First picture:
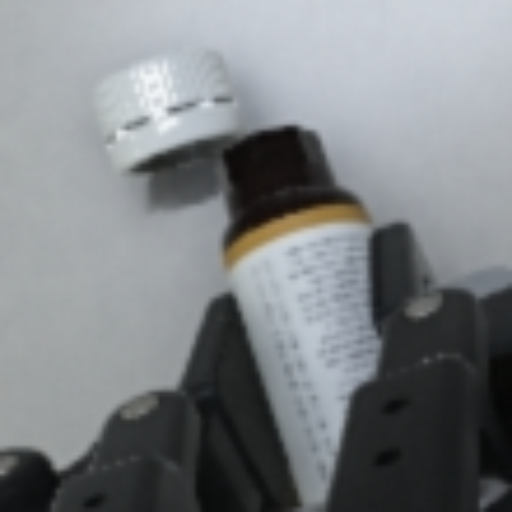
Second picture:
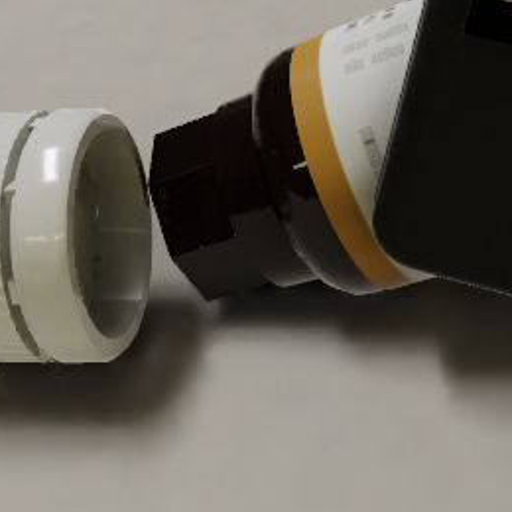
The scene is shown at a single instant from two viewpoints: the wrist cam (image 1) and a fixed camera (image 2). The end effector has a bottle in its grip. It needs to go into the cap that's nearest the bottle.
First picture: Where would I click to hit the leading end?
(266, 152)
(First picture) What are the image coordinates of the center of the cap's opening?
(183, 155)
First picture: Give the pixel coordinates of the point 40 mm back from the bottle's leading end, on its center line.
(345, 376)
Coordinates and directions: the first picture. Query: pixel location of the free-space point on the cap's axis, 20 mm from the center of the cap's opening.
(224, 270)
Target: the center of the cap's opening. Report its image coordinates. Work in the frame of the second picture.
(112, 233)
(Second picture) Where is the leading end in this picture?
(194, 214)
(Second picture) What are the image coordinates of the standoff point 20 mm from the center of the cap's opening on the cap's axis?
(335, 227)
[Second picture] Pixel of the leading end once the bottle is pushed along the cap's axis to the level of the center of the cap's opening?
(159, 215)
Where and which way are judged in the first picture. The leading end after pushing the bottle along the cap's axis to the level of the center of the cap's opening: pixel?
(259, 132)
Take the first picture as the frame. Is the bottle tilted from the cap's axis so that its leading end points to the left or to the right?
right
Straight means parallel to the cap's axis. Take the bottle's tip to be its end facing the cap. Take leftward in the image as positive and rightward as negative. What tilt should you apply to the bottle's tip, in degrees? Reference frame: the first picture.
1.7°
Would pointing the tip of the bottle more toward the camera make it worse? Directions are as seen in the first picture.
No
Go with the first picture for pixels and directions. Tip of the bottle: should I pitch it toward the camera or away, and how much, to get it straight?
Toward, 16.6°
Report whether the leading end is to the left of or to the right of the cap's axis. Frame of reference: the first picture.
right
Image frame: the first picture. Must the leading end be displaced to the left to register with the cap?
yes
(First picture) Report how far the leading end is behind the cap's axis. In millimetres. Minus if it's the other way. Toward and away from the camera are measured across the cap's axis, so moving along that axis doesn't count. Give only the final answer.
3
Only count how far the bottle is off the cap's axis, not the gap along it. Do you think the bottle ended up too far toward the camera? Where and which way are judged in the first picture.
No
